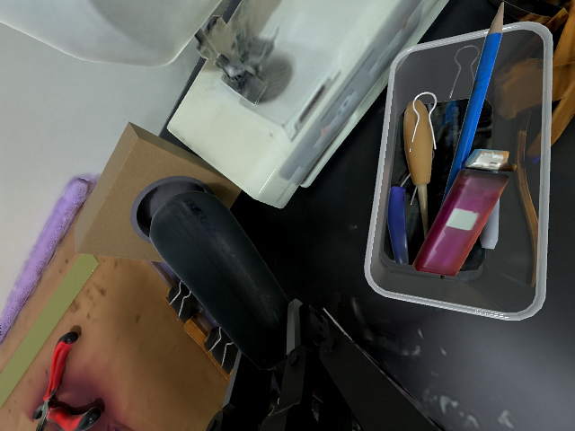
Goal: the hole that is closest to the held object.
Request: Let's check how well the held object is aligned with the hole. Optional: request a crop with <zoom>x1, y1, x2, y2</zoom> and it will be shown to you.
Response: <zoom>50, 50, 380, 380</zoom>
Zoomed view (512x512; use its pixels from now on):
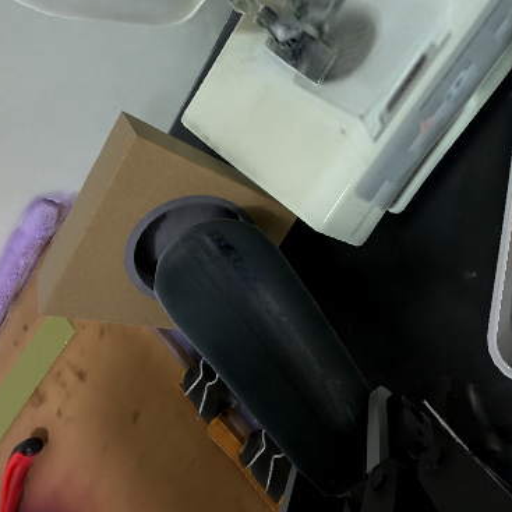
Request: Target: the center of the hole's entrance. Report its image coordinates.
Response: [197, 253]
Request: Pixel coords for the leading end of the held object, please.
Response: [203, 250]
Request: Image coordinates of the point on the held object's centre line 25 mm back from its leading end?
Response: [233, 291]
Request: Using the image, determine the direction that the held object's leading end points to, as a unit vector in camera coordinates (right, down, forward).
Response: [-0.65, -0.70, 0.29]
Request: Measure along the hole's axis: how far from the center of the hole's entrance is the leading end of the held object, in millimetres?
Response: 11.4 mm
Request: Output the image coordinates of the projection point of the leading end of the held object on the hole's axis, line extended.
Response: [205, 266]
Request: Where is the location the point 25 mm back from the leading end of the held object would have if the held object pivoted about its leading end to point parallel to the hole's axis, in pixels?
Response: [221, 282]
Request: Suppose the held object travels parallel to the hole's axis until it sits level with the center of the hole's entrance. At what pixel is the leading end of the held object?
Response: [195, 238]
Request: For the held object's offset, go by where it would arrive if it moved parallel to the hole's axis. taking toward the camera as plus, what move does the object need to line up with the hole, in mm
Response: -8.1 mm
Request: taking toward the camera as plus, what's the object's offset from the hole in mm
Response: +8.1 mm
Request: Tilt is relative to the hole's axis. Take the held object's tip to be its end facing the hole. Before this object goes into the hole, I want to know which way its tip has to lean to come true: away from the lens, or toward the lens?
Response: Away from the lens
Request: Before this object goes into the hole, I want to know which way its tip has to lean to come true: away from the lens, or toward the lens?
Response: Away from the lens
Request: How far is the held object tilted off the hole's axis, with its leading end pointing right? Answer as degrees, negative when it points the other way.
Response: -5
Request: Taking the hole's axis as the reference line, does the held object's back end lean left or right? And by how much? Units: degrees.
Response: 5° right
